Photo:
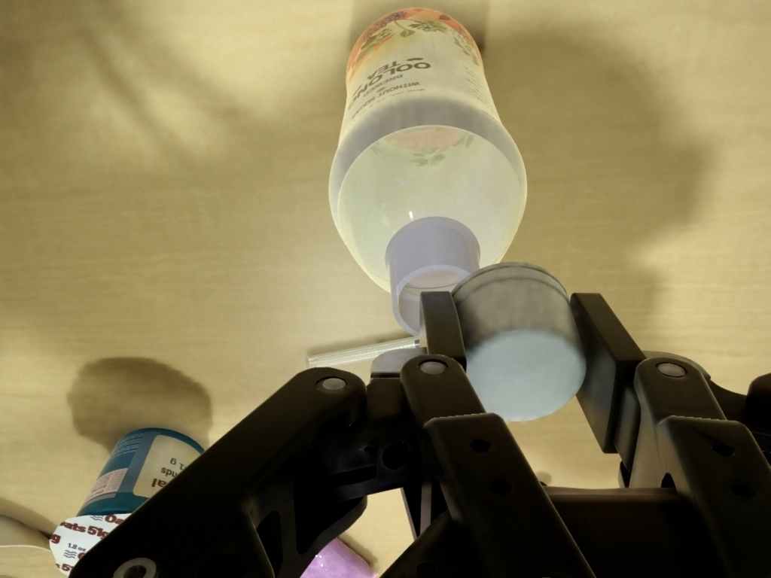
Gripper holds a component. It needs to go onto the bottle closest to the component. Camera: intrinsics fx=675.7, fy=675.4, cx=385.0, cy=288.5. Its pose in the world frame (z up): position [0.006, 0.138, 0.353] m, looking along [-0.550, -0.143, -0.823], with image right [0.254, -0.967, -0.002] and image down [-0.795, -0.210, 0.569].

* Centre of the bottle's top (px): (439, 304)
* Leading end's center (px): (505, 311)
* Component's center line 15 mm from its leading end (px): (513, 350)
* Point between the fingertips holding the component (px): (506, 327)
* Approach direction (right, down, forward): [0.00, -0.57, 0.82]
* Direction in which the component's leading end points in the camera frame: [0.01, -0.58, 0.82]
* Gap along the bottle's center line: 6.5 mm
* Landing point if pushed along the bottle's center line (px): (501, 296)
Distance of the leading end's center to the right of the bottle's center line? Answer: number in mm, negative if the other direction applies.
16.3
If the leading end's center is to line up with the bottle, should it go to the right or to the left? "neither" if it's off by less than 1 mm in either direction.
Left
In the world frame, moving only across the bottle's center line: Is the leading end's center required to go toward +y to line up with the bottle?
Yes
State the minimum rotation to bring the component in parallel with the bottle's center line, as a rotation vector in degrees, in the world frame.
[0, 1, 0]
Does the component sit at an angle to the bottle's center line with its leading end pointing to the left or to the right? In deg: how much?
0°
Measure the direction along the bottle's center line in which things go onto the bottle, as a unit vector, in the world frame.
[0.00, 0.00, -1.00]
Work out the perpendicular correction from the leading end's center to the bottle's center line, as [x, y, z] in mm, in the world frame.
[-6.5, 15.0, 0.0]
